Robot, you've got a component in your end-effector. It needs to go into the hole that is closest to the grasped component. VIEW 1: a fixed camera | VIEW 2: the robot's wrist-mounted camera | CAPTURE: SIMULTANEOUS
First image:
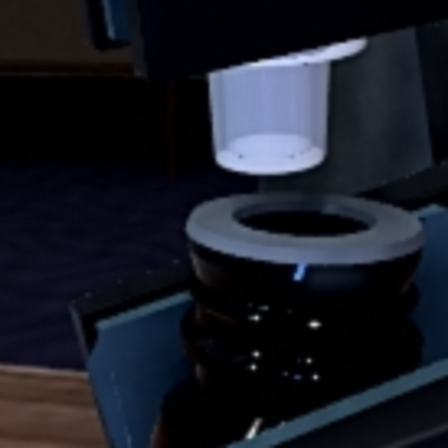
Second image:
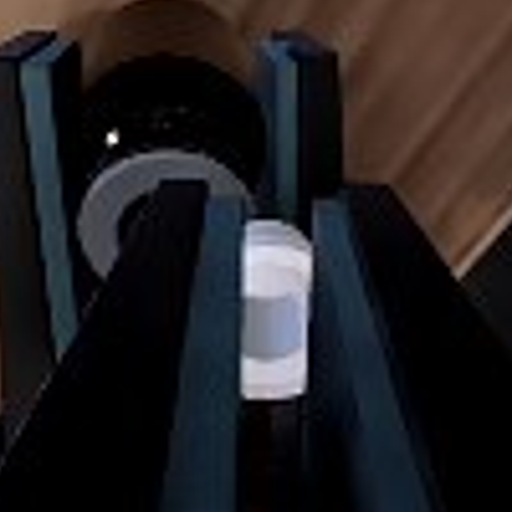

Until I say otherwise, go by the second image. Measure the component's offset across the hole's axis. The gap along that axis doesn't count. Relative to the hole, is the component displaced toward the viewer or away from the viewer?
Away from the viewer

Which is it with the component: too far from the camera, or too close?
Too far from the camera, 2 mm.

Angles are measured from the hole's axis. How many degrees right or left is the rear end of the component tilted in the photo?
4.7° left.

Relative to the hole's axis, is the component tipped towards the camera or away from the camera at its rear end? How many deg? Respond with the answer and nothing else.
Towards, 5.8 deg

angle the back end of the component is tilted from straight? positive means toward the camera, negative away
+5.8°
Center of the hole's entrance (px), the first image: [303, 217]
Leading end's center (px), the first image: [269, 157]
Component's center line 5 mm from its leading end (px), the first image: [268, 103]
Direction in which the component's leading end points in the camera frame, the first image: [0.07, 0.94, 0.33]
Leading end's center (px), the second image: [266, 261]
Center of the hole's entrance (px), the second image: [170, 235]
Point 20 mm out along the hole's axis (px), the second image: [171, 363]
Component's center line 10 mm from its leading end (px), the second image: [268, 313]
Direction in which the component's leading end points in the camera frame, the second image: [-0.04, -0.50, 0.87]
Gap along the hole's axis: 3 mm
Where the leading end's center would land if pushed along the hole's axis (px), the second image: [263, 244]
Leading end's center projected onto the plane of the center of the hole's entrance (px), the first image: [269, 190]

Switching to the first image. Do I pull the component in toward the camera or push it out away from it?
Pull it in toward the camera, 10 mm.

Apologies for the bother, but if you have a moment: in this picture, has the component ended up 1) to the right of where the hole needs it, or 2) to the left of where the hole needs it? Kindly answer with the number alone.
2

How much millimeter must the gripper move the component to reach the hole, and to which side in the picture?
3 mm to the right

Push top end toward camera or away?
away

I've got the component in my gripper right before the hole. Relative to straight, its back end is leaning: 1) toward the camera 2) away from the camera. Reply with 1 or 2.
1
